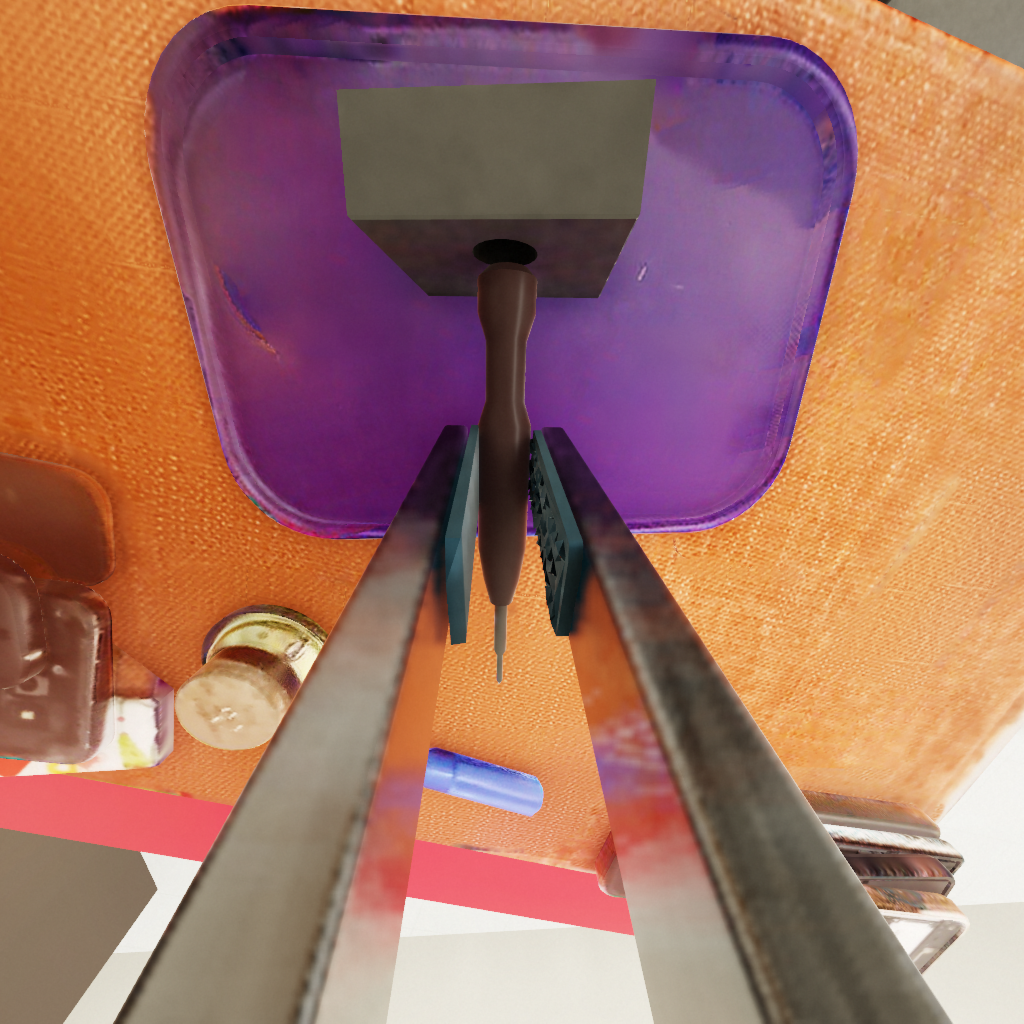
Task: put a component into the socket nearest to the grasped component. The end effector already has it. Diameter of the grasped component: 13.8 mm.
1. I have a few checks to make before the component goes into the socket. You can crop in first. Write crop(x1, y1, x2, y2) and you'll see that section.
crop(320, 110, 670, 460)
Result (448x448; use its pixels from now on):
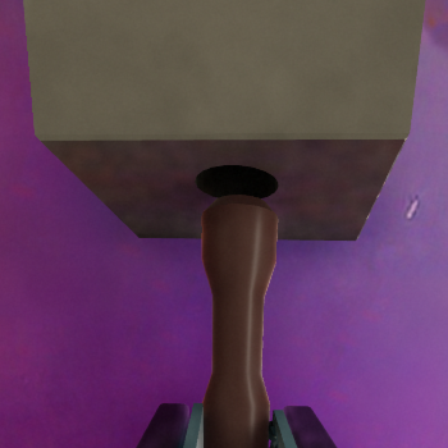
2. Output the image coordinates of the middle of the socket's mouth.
(236, 184)
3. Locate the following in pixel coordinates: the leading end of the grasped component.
(240, 205)
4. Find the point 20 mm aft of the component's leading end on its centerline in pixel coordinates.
(237, 324)
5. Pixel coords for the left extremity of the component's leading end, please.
(204, 204)
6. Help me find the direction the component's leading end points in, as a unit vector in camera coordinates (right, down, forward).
[0.03, -0.96, -0.29]
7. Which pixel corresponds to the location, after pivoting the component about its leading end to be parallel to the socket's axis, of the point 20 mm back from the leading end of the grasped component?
(236, 324)
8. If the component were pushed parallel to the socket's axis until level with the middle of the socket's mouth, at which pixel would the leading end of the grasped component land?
(240, 189)
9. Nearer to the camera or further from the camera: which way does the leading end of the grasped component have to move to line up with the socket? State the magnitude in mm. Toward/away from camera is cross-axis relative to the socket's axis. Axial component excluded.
Nearer, 1.8 mm
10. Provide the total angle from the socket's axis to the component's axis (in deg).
1 deg
